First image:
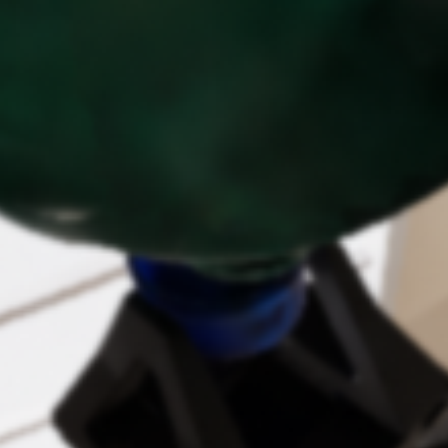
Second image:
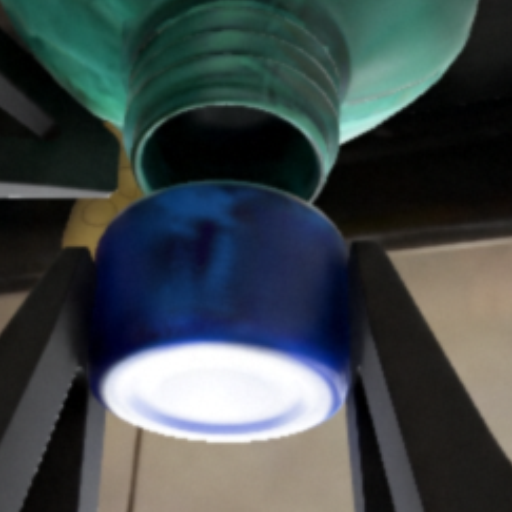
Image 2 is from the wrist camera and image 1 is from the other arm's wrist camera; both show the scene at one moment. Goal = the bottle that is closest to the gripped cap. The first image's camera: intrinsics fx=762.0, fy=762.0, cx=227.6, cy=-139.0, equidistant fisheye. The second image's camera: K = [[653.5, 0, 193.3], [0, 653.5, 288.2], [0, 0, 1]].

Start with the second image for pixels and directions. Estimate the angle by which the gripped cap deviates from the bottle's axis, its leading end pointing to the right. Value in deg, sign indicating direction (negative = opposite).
-1
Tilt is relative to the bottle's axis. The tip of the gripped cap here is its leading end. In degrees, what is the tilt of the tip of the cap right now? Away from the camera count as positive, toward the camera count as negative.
+2°
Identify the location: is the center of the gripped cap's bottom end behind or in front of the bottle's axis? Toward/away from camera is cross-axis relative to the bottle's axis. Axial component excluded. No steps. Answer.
Behind
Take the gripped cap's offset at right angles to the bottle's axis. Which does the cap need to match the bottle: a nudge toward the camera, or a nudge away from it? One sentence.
It needs a nudge toward the camera.
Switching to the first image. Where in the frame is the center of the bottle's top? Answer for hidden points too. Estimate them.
[243, 221]
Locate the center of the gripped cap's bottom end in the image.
[215, 237]
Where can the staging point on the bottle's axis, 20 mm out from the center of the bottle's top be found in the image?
[248, 286]
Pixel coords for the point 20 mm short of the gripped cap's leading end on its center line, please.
[225, 297]
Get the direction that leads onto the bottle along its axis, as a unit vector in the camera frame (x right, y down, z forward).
[-0.06, -0.92, -0.38]
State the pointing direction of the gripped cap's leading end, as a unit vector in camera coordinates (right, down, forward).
[-0.10, -0.92, -0.37]
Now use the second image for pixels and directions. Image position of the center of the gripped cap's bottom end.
[221, 264]
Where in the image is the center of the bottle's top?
[228, 174]
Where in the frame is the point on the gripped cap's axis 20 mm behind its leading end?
[216, 396]
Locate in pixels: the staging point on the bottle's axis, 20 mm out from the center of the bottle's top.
[220, 298]
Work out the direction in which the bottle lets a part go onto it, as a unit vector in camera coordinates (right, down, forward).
[0.08, -0.85, 0.52]
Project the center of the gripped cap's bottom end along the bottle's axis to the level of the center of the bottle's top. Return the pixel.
[225, 207]
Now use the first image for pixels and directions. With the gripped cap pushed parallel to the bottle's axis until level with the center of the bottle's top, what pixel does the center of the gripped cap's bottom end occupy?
[211, 202]
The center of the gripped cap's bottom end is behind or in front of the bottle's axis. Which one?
Behind
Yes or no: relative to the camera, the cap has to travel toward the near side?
Yes
